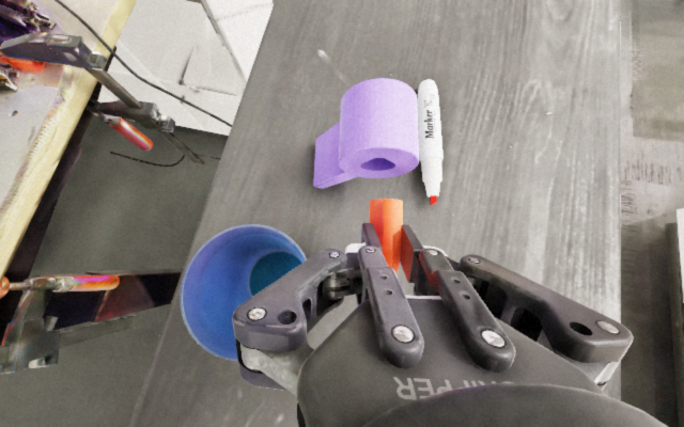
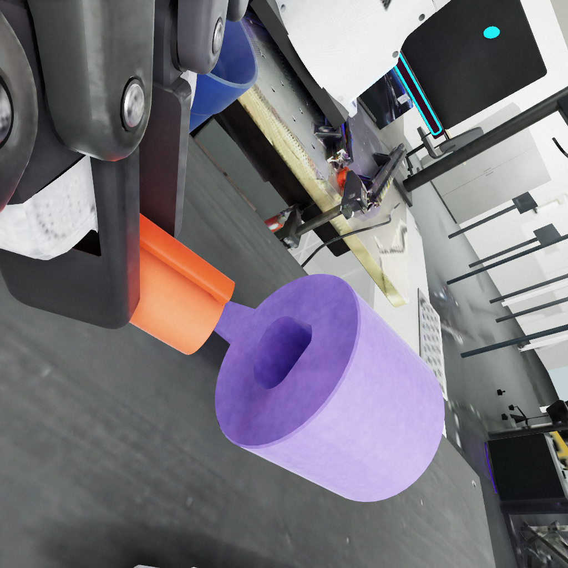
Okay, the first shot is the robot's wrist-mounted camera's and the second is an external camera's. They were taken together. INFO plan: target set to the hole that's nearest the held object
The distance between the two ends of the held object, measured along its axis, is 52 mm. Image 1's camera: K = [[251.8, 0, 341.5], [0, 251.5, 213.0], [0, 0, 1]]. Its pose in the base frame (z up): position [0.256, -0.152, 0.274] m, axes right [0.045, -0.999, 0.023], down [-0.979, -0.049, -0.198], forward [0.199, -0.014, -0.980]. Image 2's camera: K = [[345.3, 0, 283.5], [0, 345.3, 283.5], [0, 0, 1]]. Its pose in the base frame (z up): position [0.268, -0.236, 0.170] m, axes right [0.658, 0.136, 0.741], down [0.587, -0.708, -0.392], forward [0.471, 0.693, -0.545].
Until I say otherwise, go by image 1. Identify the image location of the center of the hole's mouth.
(377, 165)
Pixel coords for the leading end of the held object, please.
(386, 200)
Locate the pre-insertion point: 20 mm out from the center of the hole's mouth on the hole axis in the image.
(377, 192)
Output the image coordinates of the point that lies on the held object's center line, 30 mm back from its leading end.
(385, 244)
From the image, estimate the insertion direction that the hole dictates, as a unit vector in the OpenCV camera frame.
[0.03, -0.98, 0.20]
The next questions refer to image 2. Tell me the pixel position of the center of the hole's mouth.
(278, 348)
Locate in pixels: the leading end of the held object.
(208, 314)
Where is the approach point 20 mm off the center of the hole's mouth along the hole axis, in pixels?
(228, 312)
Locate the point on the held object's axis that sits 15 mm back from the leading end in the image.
(155, 279)
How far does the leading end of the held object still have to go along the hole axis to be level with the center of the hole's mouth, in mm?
26.4 mm
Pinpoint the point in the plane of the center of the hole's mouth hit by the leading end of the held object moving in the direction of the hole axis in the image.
(279, 363)
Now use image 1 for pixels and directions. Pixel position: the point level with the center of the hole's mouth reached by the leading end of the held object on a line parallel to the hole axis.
(386, 164)
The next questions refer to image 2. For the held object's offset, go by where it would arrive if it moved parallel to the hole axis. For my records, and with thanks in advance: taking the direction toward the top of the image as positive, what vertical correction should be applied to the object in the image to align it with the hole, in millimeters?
+3.4 mm
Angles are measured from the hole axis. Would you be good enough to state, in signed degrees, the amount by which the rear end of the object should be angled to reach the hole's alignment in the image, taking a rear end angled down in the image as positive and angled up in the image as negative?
-2°
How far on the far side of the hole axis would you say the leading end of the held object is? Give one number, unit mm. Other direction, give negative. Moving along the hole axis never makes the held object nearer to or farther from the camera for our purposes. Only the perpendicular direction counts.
-4.7
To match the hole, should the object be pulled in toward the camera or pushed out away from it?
Pushed out
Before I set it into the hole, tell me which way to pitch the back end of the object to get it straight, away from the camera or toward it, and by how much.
Toward the camera by 3°
